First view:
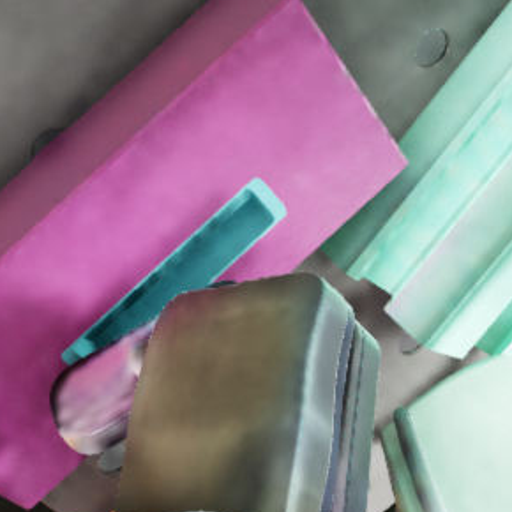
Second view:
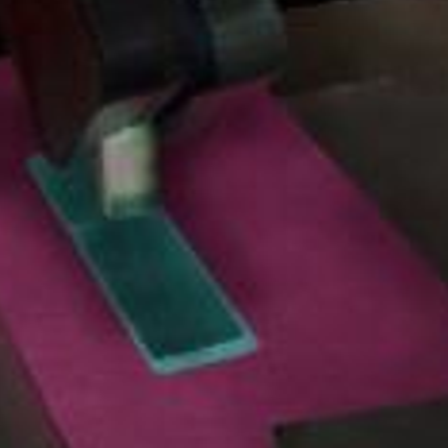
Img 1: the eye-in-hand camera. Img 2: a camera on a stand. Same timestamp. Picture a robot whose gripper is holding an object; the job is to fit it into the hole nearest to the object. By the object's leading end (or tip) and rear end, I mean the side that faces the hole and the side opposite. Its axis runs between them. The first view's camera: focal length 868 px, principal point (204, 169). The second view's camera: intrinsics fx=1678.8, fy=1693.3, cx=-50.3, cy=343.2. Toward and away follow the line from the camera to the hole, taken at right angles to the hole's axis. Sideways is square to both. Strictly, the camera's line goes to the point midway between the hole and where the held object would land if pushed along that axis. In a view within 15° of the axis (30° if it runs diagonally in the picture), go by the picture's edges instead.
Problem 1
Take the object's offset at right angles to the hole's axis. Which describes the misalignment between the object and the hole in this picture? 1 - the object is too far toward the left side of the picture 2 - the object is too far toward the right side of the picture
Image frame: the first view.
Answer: 1

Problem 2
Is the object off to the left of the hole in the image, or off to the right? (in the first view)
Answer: It's off to the left.

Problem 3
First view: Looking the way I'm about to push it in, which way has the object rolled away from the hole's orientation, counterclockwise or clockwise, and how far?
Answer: Clockwise, 12°.

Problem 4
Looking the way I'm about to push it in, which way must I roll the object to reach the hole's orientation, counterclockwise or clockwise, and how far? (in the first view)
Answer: Counterclockwise, 12°.

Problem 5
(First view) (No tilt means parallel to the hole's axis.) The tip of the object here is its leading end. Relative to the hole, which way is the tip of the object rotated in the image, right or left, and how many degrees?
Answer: Right, 5 degrees

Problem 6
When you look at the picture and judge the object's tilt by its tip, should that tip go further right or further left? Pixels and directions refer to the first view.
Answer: The tip should go further left.

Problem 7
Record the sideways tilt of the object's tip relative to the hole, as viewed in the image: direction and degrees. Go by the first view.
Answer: Right, 5°
